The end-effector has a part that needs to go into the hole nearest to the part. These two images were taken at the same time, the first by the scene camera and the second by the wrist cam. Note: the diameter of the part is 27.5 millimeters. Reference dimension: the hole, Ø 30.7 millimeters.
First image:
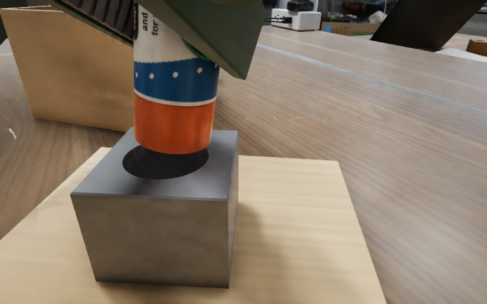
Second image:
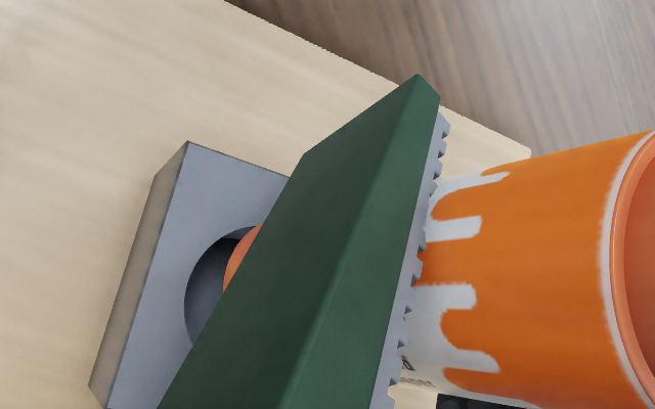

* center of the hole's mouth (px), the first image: [166, 156]
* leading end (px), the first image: [173, 136]
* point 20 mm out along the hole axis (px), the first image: [160, 104]
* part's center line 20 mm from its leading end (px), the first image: [176, 83]
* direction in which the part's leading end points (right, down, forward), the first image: [-0.15, 0.88, 0.44]
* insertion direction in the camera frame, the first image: [-0.02, 0.88, 0.47]
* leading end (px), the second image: [291, 289]
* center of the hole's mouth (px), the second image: [264, 305]
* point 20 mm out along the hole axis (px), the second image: [301, 305]
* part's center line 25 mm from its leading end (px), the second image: [367, 287]
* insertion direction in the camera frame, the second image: [-0.39, 0.14, 0.91]
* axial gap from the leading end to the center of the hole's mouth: 6 mm
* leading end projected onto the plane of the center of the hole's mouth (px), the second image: [279, 290]
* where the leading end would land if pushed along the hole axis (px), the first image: [175, 152]

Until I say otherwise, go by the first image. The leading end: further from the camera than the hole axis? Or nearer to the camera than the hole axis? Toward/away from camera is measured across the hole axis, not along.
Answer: further

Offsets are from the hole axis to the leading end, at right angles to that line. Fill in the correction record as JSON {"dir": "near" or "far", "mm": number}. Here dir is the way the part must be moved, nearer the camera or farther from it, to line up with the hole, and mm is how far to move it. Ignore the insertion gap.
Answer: {"dir": "near", "mm": 3}

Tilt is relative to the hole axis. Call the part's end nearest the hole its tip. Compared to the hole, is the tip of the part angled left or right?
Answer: Left.

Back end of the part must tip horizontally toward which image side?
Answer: Left
